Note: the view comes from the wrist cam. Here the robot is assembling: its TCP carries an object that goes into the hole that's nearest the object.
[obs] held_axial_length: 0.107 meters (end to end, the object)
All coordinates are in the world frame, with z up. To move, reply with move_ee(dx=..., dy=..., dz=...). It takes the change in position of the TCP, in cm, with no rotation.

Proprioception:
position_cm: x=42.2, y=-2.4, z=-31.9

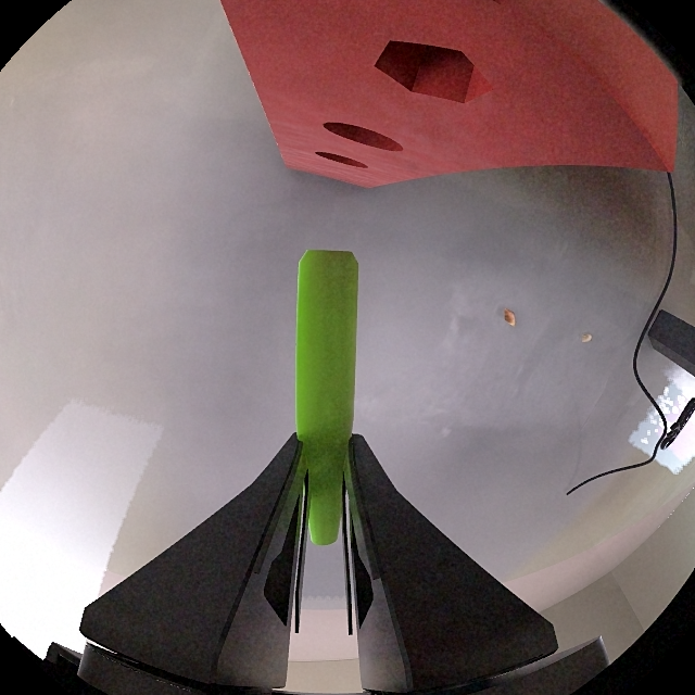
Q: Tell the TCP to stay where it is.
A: move_ee(dx=0.0, dy=0.0, dz=0.0)
